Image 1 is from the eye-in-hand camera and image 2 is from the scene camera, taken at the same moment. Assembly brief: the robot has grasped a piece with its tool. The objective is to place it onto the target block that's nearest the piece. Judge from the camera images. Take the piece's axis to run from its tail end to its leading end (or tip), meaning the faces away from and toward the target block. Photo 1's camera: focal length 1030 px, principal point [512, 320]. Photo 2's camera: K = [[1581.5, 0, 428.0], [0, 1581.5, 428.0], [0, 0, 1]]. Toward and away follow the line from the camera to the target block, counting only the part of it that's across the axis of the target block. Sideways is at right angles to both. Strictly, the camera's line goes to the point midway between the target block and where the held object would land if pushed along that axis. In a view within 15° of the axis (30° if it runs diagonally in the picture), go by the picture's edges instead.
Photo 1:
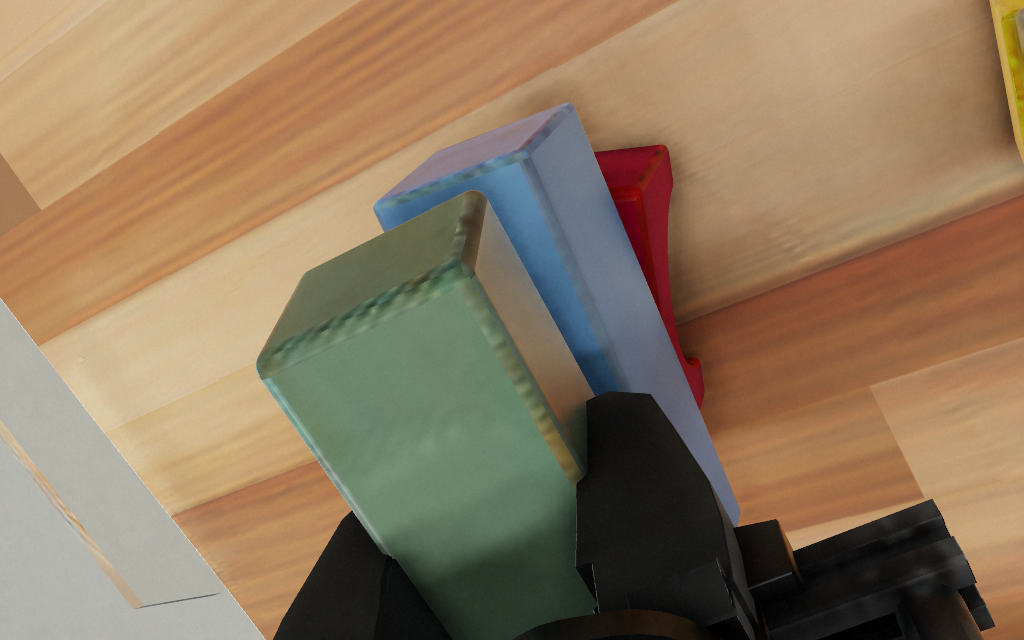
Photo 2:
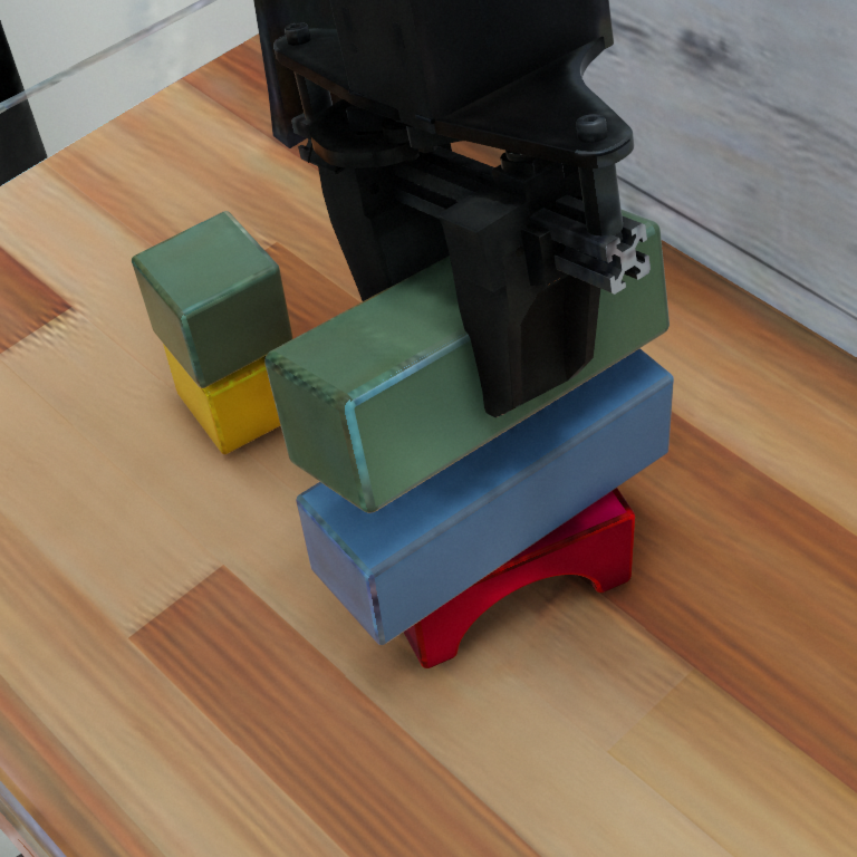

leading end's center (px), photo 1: [527, 460]
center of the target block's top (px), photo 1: [553, 415]
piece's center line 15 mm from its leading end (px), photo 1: [525, 517]
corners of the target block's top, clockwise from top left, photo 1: [362, 207], [521, 147], [728, 607], [578, 628]
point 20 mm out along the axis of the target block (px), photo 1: [517, 484]
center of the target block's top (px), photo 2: [487, 434]
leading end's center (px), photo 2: [485, 396]
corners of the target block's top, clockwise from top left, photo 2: [291, 496], [589, 306], [674, 374], [370, 580]
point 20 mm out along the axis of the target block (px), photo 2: [483, 376]
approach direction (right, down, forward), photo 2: [0.07, 0.64, 0.76]
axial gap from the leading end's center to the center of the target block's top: 13.5 mm
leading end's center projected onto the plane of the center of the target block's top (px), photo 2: [488, 435]
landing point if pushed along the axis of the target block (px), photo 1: [550, 415]
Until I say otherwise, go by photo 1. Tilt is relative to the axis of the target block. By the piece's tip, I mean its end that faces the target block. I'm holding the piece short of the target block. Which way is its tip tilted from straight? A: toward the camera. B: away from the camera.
B
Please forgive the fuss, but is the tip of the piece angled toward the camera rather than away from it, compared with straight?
No
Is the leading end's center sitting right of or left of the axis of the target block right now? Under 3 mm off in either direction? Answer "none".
none
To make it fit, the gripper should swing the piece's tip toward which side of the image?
Right
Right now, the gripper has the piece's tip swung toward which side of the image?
Left
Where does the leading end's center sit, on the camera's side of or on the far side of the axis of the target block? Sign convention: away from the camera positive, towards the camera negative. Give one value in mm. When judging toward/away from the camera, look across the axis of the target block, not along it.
0.2
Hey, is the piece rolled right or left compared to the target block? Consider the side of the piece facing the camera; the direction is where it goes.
left
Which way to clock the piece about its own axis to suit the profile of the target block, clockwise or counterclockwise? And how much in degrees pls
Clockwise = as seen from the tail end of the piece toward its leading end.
2° clockwise
